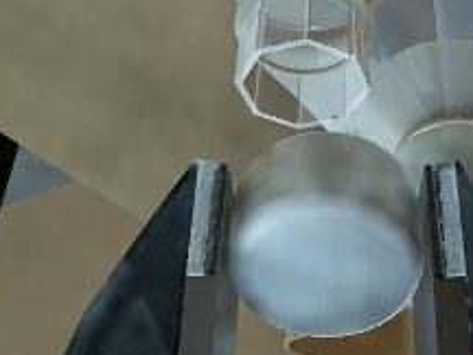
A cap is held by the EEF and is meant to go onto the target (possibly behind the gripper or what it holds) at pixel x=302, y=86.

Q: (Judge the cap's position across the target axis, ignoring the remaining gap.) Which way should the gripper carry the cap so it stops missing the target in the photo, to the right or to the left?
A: It should carry it to the left.

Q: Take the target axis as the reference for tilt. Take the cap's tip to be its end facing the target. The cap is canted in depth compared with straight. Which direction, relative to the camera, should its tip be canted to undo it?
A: Toward the camera
